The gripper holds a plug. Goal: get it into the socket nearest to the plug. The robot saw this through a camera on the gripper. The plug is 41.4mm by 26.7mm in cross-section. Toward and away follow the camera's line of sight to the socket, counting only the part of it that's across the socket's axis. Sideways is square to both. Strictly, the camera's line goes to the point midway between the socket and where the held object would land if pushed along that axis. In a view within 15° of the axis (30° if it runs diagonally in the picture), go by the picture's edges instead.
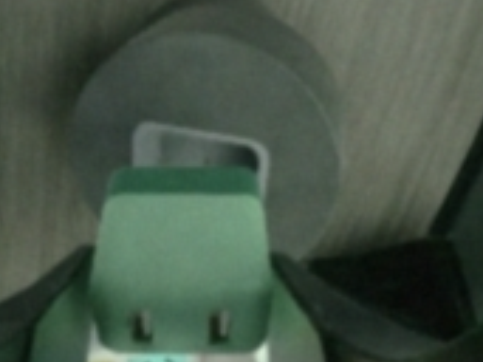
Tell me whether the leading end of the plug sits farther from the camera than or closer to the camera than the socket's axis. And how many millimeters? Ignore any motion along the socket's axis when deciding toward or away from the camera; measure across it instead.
14.7 mm closer
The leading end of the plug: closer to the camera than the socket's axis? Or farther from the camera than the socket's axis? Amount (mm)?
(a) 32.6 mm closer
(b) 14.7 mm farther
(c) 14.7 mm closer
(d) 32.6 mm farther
c
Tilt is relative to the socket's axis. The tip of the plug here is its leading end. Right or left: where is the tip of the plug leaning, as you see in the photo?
left
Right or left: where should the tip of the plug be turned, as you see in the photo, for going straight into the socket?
right
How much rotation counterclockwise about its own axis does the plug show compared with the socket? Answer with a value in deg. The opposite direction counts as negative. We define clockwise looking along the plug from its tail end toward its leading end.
+3
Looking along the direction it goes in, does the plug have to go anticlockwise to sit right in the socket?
No
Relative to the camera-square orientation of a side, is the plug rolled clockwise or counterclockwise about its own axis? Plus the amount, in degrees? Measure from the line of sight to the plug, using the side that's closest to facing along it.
2 degrees counterclockwise
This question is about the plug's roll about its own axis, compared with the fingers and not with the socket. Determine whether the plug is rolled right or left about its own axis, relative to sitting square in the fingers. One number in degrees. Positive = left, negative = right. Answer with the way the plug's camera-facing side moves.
+1
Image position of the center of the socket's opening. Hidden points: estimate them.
[197, 171]
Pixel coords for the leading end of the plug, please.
[185, 166]
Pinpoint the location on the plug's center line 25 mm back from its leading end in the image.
[184, 221]
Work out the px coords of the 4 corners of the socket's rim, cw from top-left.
[141, 126], [261, 147], [252, 216], [140, 193]
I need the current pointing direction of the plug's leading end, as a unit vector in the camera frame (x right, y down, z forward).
[0.00, -0.64, 0.77]
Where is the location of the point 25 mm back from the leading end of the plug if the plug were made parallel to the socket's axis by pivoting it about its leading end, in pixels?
[160, 209]
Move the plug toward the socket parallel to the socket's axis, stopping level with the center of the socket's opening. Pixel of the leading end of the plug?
[205, 134]
